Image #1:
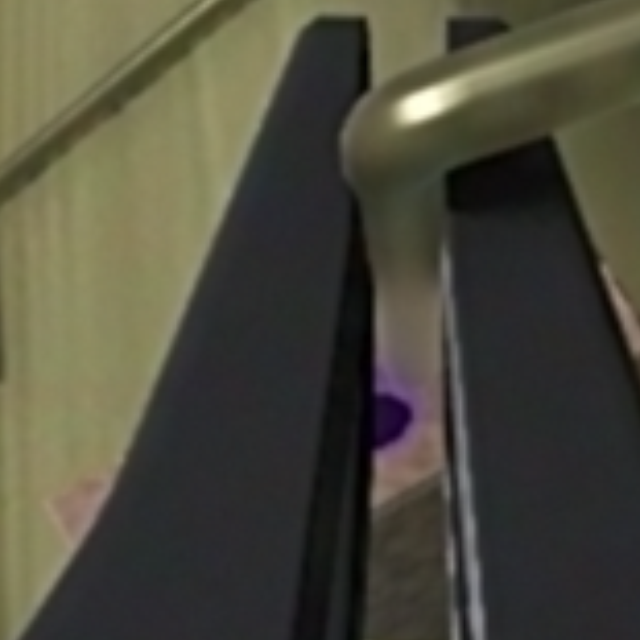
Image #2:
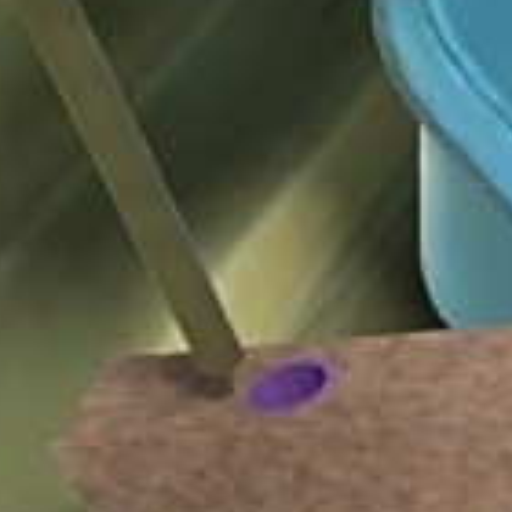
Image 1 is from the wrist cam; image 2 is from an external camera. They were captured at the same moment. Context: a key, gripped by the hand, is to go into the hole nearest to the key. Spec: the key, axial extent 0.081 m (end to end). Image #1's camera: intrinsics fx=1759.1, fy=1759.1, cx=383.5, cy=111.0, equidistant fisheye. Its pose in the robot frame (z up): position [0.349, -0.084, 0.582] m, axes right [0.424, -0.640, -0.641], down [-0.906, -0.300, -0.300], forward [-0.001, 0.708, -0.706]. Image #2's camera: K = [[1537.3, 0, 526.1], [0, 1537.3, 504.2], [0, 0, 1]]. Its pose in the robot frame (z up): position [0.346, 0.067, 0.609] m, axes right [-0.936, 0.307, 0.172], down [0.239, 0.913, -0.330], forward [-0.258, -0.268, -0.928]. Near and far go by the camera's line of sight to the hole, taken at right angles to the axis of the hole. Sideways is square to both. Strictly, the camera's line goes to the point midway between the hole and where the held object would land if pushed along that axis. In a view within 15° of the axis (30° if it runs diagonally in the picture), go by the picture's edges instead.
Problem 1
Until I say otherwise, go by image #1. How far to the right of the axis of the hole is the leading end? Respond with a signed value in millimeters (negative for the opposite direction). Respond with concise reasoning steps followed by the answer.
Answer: Leading end at (413, 361), hole at (369, 408)
Gap along the axis ≈ 4.1 mm
Pushed straight in, it lands at (413, 366)
Its miss has a component of 44.1 px to the right
Scale that way ≈ 12.15 px/mm
Offset = 44.1 / 12.15 = 3.6 mm
Answer: 3.6

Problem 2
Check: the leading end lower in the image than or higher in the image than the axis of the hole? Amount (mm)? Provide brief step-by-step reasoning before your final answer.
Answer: Leading end at (413, 361), hole at (369, 408)
Gap along the axis ≈ 4.1 mm
Pushed straight in, it lands at (413, 366)
Its miss has a component of 42.0 px toward the top of the picture
Scale that way ≈ 12.07 px/mm
Offset = 42.0 / 12.07 = 3.5 mm
Answer: Higher, 3.5 mm

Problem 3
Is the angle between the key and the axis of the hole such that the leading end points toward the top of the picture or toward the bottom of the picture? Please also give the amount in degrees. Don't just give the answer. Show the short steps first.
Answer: Leading end at (413, 361)
50 mm back along its center line: (409, 231)
If it were straight, that would be at (400, 271)
The difference has a component of 39.4 px toward the top of the picture
At about 18.91 px/mm, that's 39.4 / 18.91 = 2.1 mm
Its tail end leans asin(2.1 / 50) = 2° that way, so its leading end points toward the bottom of the picture
Answer: Down, 2°
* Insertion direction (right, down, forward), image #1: [0.03, 0.23, 0.97]
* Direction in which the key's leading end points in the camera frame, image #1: [0.02, 0.28, 0.96]
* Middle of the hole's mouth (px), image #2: (289, 386)
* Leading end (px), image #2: (223, 362)
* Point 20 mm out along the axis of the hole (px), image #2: (211, 199)
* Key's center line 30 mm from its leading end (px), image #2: (75, 67)
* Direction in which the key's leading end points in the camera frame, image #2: [0.27, 0.73, 0.62]
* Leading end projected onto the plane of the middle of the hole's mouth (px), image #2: (238, 396)
